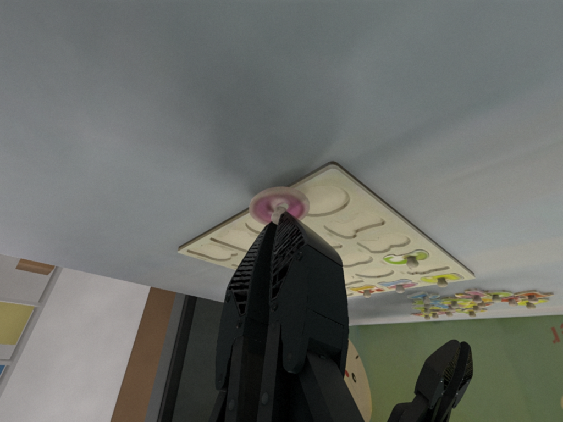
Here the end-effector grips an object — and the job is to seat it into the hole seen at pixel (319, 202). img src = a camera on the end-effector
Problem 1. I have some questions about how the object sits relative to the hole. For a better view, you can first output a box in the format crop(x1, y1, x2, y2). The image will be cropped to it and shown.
crop(160, 90, 390, 320)
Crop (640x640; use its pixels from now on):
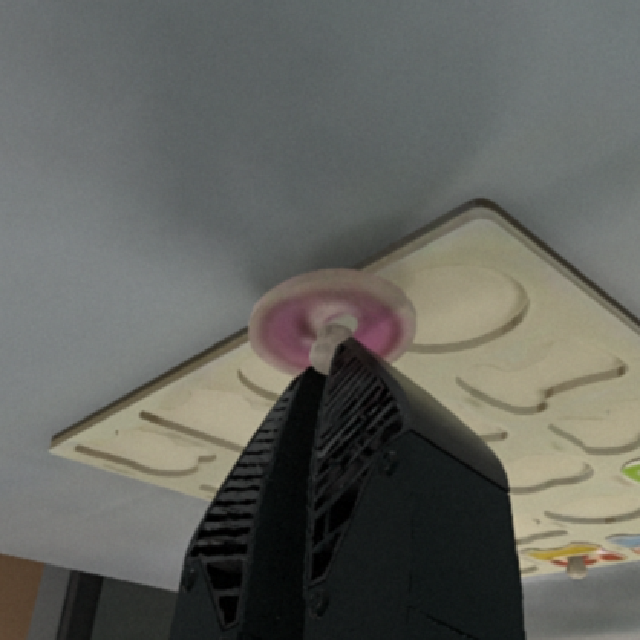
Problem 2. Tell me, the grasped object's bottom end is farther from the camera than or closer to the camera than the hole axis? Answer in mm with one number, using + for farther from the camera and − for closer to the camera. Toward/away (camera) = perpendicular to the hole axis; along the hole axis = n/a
-6
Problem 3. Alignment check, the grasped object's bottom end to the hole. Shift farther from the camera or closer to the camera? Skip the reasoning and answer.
Farther
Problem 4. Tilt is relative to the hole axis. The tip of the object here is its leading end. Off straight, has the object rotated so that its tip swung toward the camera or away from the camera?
Away from the camera
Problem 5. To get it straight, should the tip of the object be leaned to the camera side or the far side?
Lean it 7° to the camera side.
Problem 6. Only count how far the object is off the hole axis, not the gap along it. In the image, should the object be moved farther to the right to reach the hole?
Yes
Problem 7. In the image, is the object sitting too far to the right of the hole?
No
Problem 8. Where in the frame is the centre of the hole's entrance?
[442, 313]
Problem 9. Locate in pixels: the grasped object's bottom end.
[329, 324]
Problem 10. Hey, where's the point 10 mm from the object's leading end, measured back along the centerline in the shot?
[327, 356]
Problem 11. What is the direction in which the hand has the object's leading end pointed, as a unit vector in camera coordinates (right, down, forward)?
[0.06, -0.80, 0.60]
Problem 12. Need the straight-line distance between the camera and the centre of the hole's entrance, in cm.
19.3 cm
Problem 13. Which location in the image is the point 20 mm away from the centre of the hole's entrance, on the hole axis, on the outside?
[444, 381]
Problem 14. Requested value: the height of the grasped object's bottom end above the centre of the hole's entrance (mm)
8 mm
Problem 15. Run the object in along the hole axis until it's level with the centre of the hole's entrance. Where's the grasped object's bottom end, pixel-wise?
[331, 298]
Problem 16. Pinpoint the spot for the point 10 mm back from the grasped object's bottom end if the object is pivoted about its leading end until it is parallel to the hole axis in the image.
[327, 359]
